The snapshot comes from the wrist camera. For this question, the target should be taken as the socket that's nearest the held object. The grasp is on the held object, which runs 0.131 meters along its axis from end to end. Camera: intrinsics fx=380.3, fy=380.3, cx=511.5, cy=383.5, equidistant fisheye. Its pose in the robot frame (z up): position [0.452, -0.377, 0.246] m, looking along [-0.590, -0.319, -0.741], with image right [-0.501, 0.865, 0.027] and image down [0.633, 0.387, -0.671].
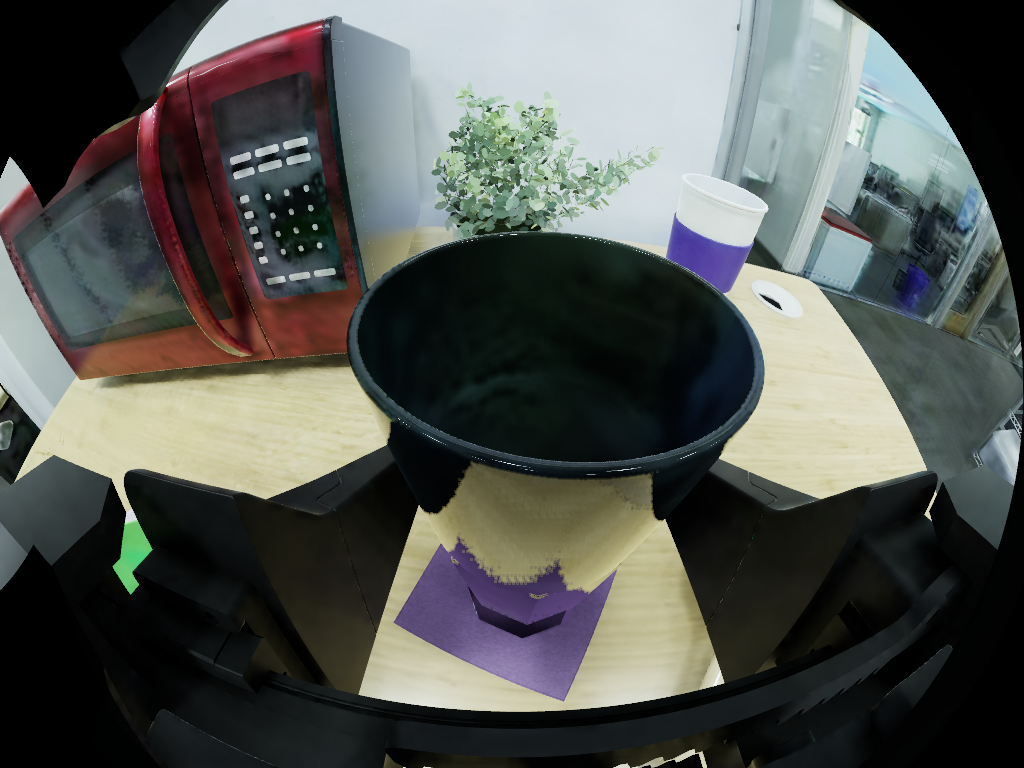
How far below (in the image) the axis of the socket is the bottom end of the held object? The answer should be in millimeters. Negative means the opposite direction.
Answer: 0
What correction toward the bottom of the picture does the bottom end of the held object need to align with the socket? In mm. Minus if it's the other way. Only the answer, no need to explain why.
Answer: 0
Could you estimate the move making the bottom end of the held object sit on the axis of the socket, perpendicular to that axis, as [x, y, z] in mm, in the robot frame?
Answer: [0.1, -0.2, 0.0]
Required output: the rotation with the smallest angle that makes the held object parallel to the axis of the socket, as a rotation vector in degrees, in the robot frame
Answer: [-3, 5, 0]
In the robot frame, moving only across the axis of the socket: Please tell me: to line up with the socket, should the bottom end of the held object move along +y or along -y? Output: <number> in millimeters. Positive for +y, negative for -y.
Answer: 0
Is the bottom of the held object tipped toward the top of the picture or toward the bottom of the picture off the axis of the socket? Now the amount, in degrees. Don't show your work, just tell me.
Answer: 6° down
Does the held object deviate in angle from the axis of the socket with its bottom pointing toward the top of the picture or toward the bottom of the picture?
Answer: down
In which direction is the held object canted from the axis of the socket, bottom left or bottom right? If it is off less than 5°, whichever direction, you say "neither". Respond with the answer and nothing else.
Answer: neither
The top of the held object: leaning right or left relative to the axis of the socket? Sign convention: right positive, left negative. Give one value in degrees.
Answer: -1
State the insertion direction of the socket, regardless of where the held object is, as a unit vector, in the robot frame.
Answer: [0.00, 0.00, -1.00]
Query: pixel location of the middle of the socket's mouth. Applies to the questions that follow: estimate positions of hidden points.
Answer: [524, 580]
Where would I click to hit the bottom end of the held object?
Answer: [528, 568]
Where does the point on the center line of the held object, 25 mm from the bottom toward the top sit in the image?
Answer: [531, 546]
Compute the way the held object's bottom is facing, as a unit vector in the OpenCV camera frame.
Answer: [-0.02, 0.74, 0.67]
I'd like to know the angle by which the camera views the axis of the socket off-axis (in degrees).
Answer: 13
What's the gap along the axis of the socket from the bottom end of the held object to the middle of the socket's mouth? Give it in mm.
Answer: Hard to tell from nearly end-on: probably 16 to 38 mm. A look from the side would help.
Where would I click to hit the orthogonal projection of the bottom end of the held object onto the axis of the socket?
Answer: [527, 568]
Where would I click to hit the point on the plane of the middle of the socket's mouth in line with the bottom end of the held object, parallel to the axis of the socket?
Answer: [524, 580]
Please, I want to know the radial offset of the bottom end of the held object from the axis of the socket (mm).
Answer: 0
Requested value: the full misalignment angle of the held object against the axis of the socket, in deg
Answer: 6
